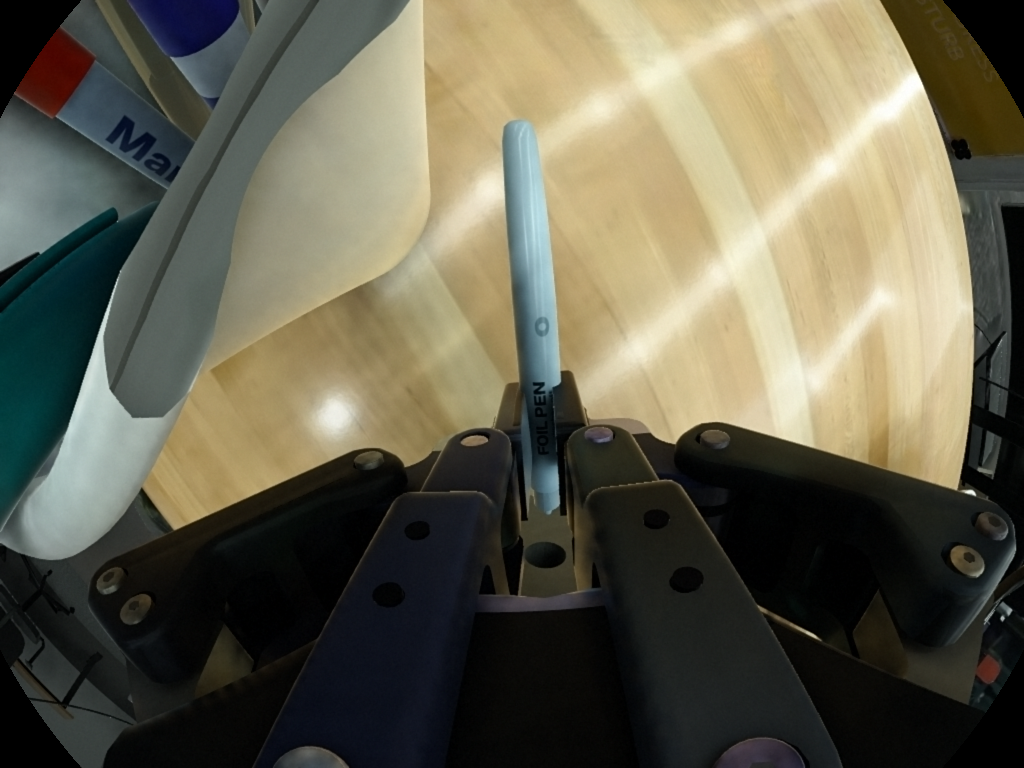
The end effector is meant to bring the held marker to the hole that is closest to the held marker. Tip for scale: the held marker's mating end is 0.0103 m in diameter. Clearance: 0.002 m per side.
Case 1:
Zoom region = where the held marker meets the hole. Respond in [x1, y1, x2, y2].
[470, 400, 660, 590]
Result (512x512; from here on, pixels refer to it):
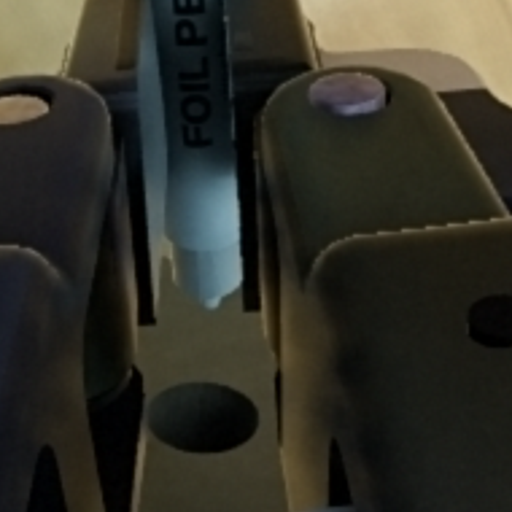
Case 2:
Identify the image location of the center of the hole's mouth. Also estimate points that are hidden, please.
(202, 416)
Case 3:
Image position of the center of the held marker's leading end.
(210, 305)
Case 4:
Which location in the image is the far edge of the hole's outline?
(205, 382)
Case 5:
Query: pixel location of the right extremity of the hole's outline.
(259, 419)
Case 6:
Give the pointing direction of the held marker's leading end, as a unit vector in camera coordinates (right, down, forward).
[0.10, 0.87, 0.49]
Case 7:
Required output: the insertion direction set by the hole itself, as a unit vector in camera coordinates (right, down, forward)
[-0.01, 0.96, 0.27]
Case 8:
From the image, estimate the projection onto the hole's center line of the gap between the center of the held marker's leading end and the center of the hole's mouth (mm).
16.1
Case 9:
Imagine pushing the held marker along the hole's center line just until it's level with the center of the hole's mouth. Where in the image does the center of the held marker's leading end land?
(203, 406)
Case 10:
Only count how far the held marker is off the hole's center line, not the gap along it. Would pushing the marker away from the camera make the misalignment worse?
Yes
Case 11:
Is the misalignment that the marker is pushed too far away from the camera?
Yes
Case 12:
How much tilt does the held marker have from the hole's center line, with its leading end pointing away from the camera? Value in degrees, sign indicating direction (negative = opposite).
14
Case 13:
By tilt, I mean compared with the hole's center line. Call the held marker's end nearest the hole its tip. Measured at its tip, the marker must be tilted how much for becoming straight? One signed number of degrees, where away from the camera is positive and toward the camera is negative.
-14°
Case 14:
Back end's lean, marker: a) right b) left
b
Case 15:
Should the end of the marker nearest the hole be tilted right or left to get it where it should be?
left
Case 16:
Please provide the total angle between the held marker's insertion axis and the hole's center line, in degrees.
15
